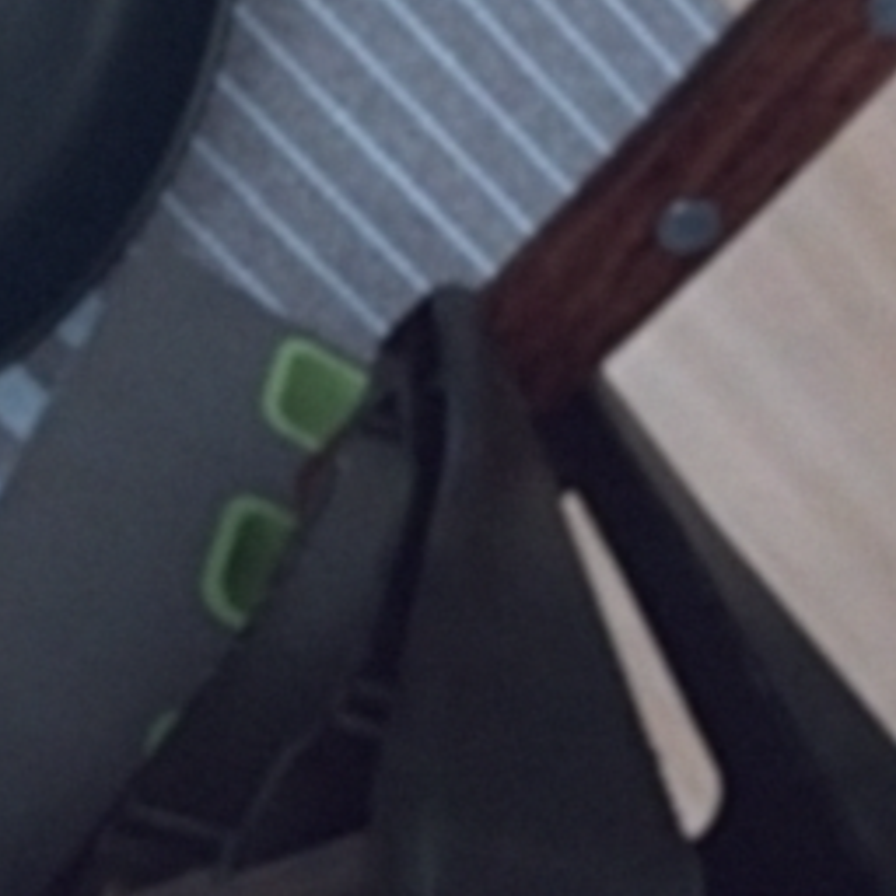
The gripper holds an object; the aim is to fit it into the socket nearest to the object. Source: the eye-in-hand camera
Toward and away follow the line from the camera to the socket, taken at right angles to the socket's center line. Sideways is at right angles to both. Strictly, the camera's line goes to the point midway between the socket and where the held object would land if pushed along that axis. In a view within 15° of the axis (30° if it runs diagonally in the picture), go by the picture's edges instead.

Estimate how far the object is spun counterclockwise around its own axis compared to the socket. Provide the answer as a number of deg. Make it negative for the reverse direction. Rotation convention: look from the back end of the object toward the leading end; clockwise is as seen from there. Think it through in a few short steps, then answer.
Across its leading end, its midline runs from (289,502) to (385,532)
Matched to the socket, that would run from (290,492) to (384,542)
So it's rolled about 13° counterclockwise
Answer: 13
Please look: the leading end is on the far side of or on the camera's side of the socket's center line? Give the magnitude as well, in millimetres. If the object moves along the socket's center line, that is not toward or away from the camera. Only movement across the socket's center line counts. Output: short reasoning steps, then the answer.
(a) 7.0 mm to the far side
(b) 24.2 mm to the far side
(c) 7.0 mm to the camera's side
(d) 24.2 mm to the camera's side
Leading end at (338,517), socket at (299,586)
Gap along the axis ≈ 6.5 mm
Pushed straight in, it lands at (312,543)
Its miss has a component of 39.1 px away from the camera
Scale that way ≈ 5.56 px/mm
Offset = 39.1 / 5.56 = 7.0 mm
Answer: a
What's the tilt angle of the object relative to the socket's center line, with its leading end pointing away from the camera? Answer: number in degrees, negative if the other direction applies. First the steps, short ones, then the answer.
Leading end at (338,517)
50 mm back along its center line: (593,277)
If it were straight, that would be at (591,252)
The difference has a component of 14.9 px towards the camera
At about 4.07 px/mm, that's 14.9 / 4.07 = 3.7 mm
Its back end leans asin(3.7 / 50) = 4° that way, so its leading end points away from the camera
Answer: 4
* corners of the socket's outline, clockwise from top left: (244,501), (377,571), (358,672), (212,601)
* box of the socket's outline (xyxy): [212, 501, 377, 672]
